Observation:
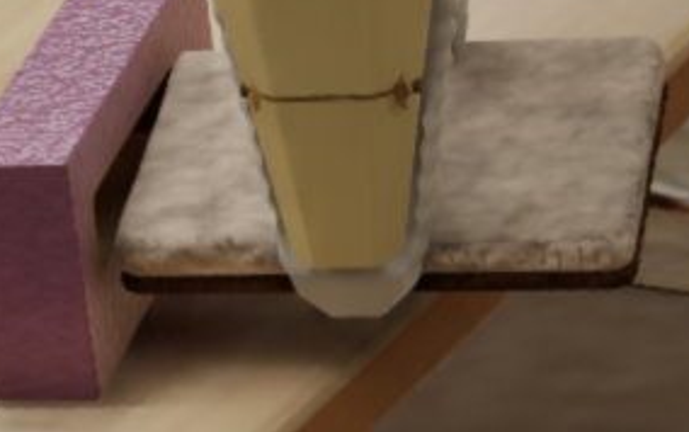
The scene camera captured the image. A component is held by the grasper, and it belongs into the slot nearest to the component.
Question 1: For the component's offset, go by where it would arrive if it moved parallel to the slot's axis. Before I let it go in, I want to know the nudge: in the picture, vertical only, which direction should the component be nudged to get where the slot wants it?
Up
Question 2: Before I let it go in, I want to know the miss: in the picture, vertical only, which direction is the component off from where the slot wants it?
Down
